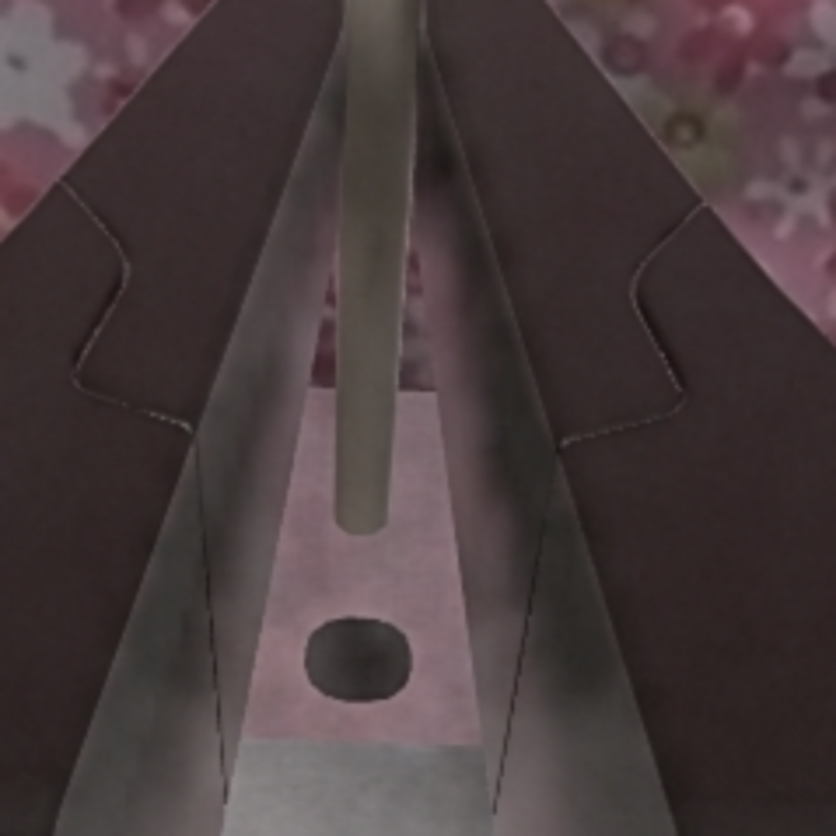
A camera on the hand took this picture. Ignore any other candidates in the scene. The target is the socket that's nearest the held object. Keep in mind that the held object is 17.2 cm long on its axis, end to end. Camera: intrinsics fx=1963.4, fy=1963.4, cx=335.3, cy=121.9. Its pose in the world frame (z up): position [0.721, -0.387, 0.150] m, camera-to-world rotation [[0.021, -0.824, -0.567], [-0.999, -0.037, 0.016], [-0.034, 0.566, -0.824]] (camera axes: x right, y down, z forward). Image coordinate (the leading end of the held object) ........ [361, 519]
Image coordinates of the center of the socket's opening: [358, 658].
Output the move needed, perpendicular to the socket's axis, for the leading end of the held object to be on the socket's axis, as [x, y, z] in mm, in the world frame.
[0.0, -0.3, -2.2]
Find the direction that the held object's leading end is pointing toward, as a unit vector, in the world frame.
[-1.00, 0.00, 0.00]
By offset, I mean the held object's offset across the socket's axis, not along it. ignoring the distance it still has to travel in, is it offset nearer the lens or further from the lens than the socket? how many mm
nearer the lens, 2.2 mm
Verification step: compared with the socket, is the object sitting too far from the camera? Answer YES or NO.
NO
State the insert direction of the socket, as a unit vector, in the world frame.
[-1.00, 0.00, 0.00]
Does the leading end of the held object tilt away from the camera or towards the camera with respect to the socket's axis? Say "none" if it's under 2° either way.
none
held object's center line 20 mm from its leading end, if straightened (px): [368, 324]
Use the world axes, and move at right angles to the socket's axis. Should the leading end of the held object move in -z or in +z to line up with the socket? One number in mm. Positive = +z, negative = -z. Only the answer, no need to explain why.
-2.2
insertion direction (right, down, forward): [-0.02, 0.82, 0.57]
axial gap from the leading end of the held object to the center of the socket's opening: 19.0 mm
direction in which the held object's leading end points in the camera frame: [-0.02, 0.82, 0.57]
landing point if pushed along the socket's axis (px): [354, 679]
